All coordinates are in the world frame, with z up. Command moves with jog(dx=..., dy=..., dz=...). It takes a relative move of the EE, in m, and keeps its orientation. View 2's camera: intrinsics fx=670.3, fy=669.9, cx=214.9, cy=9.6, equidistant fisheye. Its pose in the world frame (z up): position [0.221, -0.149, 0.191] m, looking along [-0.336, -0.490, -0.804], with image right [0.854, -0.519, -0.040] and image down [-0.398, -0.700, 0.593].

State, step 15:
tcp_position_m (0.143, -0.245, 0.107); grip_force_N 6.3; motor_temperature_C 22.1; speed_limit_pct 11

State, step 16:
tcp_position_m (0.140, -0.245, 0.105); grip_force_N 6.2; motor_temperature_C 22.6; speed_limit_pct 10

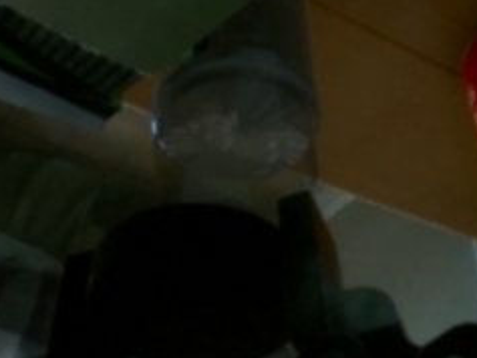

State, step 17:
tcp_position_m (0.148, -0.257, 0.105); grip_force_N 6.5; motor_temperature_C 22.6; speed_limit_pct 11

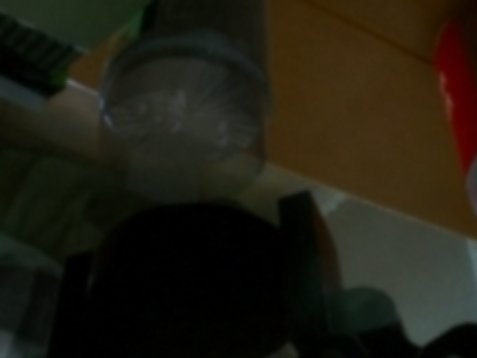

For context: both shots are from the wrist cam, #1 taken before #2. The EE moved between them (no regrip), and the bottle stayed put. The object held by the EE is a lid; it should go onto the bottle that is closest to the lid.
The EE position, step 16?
(0.140, -0.245, 0.105)
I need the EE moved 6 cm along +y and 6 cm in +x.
jog(dx=0.060, dy=0.060, dz=0.000)
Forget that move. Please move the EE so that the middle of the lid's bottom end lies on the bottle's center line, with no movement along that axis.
jog(dx=0.002, dy=0.013, dz=0.000)
